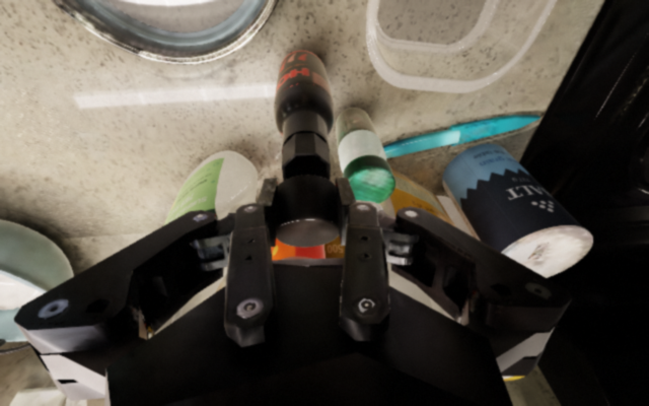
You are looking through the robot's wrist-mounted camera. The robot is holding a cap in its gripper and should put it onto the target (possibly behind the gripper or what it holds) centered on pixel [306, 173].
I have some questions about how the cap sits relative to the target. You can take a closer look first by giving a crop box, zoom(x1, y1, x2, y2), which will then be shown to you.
zoom(260, 100, 410, 250)
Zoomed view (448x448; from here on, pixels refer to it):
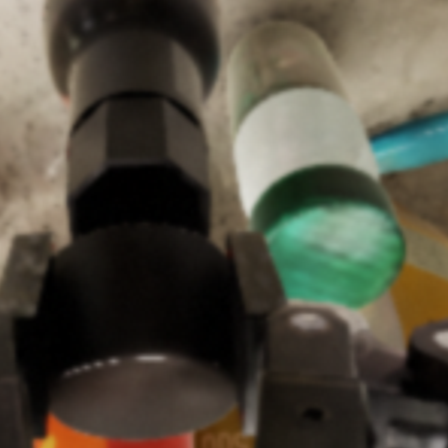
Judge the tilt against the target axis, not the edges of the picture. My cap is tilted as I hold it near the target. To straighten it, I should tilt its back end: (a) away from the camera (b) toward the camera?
b
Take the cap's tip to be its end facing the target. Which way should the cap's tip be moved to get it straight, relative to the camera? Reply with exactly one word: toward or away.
away
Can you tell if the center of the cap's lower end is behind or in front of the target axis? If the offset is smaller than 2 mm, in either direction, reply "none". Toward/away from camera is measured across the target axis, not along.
behind
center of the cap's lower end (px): (139,279)
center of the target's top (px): (139,219)
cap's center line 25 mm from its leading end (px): (141,401)
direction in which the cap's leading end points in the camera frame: [-0.05, -0.84, 0.53]
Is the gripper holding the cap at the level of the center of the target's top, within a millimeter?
no
